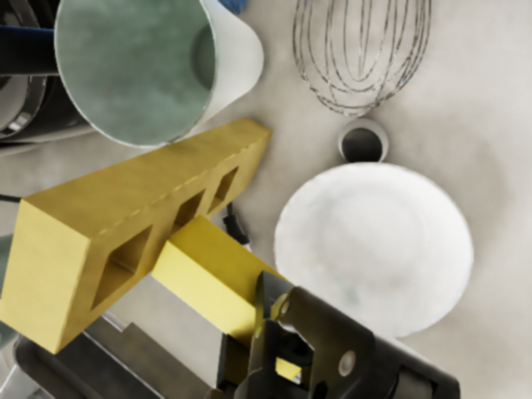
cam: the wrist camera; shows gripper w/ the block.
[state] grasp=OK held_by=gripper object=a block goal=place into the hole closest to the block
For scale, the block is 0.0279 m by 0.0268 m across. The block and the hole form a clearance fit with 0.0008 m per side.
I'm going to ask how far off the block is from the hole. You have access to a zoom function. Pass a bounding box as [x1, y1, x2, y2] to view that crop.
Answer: [80, 120, 310, 350]
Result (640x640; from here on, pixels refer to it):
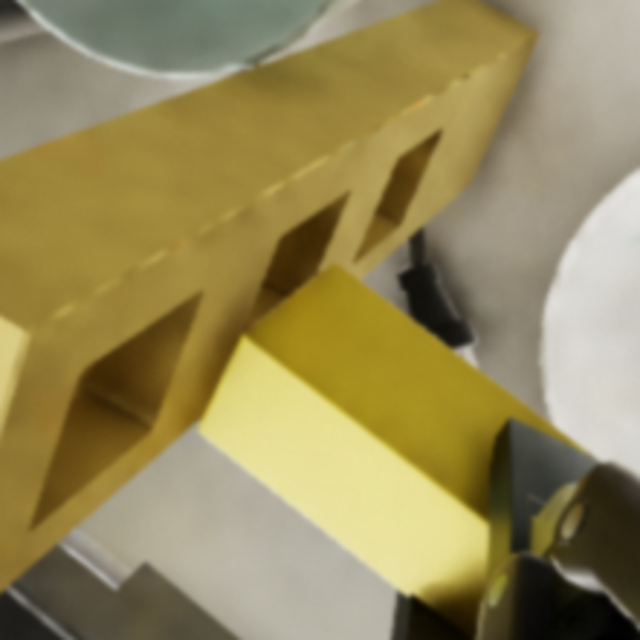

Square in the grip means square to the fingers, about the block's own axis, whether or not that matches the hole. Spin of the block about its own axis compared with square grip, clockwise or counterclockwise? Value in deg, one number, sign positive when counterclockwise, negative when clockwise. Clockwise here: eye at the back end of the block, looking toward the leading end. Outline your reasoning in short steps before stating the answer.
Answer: Across its leading end, its midline runs from x=216, y=383 to x=309, y=307
Square in the fingers, that would run from x=224, y=369 to x=302, y=320
So it's rolled about 14° counterclockwise
Final answer: 14

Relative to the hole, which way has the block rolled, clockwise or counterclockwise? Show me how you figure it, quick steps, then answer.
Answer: Across its leading end, its midline runs from x=216, y=383 to x=309, y=307
Matched to the hole, that would run from x=221, y=374 to x=305, y=315
So it's rolled about 9° counterclockwise
Final answer: counterclockwise

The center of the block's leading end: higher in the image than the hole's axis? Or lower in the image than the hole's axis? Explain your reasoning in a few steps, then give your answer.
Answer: Leading end at x=265, y=343, hole at x=292, y=274
Gap along the axis ≈ 3.5 mm
Pushed straight in, it lands at x=249, y=333
Its miss has a component of 72.6 px down in the image
Scale that way ≈ 5.64 px/mm
Offset = 72.6 / 5.64 = 12.9 mm
Final answer: lower

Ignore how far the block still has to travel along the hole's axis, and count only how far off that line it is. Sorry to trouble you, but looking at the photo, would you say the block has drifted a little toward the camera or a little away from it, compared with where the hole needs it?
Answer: toward

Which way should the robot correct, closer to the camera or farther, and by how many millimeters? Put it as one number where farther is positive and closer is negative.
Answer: +4.6 mm

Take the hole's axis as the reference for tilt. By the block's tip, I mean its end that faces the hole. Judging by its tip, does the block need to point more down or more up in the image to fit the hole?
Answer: down

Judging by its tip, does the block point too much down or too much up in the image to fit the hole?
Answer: up
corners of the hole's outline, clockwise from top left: x=280, y=237, x=352, y=188, x=303, y=306, x=228, y=368
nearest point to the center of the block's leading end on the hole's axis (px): x=308, y=284
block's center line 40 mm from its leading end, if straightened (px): x=462, y=456
